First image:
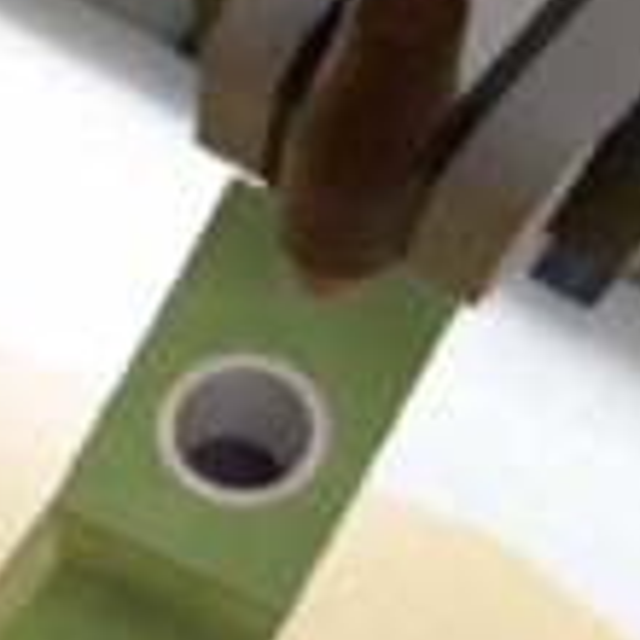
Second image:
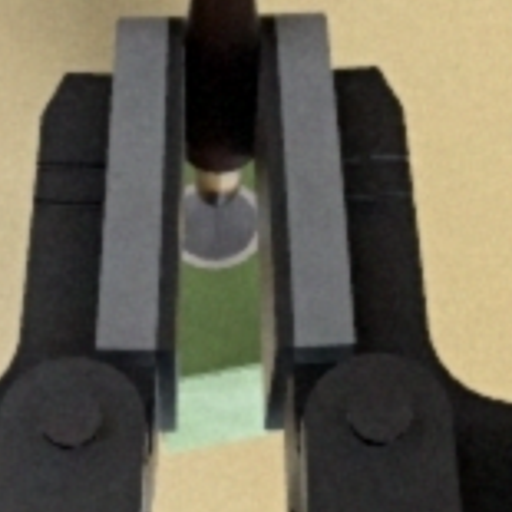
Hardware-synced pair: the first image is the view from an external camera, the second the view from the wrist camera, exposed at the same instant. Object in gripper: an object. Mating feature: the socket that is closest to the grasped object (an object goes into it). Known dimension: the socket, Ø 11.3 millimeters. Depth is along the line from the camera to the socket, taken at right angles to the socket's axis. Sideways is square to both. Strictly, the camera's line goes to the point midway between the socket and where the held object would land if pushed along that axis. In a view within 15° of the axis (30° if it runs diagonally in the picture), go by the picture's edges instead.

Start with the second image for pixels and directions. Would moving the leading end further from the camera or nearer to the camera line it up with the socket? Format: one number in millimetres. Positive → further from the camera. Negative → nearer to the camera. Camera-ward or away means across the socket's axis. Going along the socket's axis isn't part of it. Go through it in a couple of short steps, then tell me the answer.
The second image: leading end at (217, 188), socket at (214, 223)
The first image: leading end at (331, 270), socket at (241, 428)
Let g be the gap along the axis, d the offset away from the second image's camera, and s the offset to the right in the second image
s ≈ 0.2 mm
In the second image it looks 4.1 mm out along the axis: 0.46 g + 0.89 d = 4.1
In the first image it looks 12.9 mm out along the axis: 0.25 g - 0.87 d + 0.43 s = 12.9
Solving: g = 24.0 mm, d = -7.8 mm
So: 7.8

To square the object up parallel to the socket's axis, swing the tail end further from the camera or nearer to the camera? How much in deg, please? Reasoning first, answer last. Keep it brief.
Leading end at (217, 188)
30 mm back along its center line: (222, 41)
If it were straight, that would be at (221, 45)
The difference has a component of 3.5 px further from the camera
At about 8.18 px/mm, that's 3.5 / 8.18 = 0.4 mm
Its tail end leans asin(0.4 / 30) = 1° that way, so its leading end points nearer to the camera
So: Nearer, 1°
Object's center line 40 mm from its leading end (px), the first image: (404, 29)
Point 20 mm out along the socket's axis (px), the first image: (257, 366)
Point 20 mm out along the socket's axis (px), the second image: (216, 148)
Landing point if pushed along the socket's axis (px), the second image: (214, 275)
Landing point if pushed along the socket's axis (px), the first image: (301, 360)

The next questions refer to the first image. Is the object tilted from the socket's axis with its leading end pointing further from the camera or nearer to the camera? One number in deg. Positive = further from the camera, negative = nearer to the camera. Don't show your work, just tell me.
1
